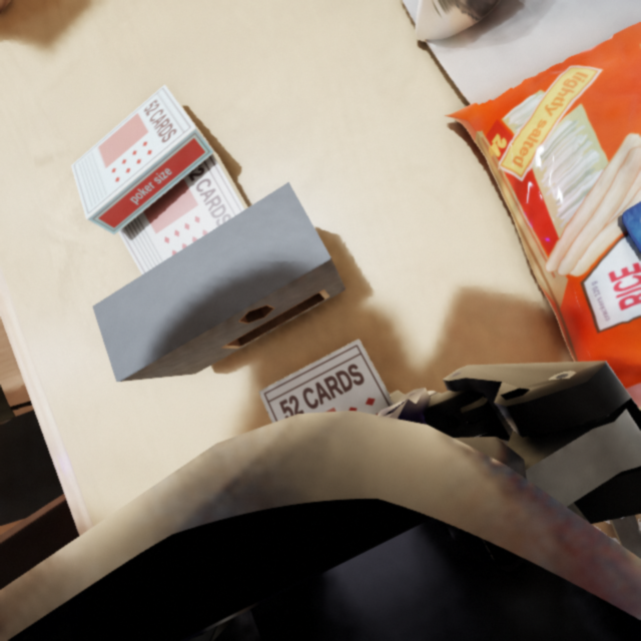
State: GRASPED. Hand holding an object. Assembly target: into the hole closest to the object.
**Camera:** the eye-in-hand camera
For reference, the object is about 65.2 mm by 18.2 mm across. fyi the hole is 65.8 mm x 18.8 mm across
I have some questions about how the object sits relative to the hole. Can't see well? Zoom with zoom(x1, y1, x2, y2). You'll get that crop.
zoom(200, 240, 420, 460)
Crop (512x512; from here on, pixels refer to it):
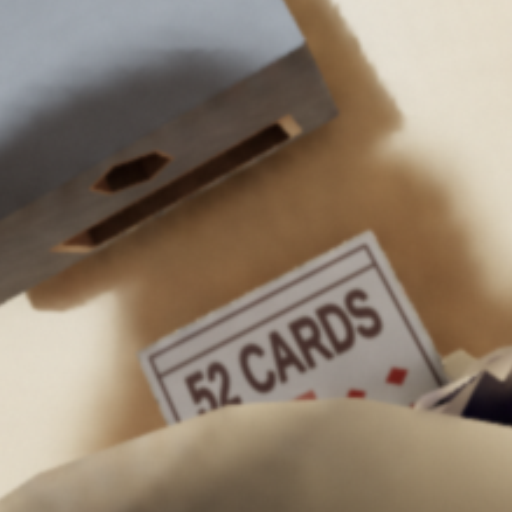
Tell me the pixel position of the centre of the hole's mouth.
(179,189)
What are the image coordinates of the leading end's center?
(257,291)
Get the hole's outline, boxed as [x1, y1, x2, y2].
[60, 121, 291, 247]
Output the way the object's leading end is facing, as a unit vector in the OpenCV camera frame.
[-0.45, -0.87, 0.19]
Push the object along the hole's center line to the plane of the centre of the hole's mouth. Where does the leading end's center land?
(200,176)
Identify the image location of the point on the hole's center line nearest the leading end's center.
(234,303)
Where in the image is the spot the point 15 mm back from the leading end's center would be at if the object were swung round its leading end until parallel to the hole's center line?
(283,344)
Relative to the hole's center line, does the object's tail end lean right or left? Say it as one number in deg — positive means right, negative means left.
0
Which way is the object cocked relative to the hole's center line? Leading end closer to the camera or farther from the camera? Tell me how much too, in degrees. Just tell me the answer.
1° closer
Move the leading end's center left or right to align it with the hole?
Left
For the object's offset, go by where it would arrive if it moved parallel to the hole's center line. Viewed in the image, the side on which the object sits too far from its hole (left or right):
Right
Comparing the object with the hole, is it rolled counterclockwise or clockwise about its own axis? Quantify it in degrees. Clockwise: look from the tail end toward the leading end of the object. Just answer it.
6° clockwise
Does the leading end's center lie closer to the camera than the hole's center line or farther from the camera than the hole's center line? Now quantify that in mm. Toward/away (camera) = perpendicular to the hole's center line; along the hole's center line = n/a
Unclear from this view: somewhere between 8.0 mm closer and 3.0 mm farther. A closer look or another angle would help.
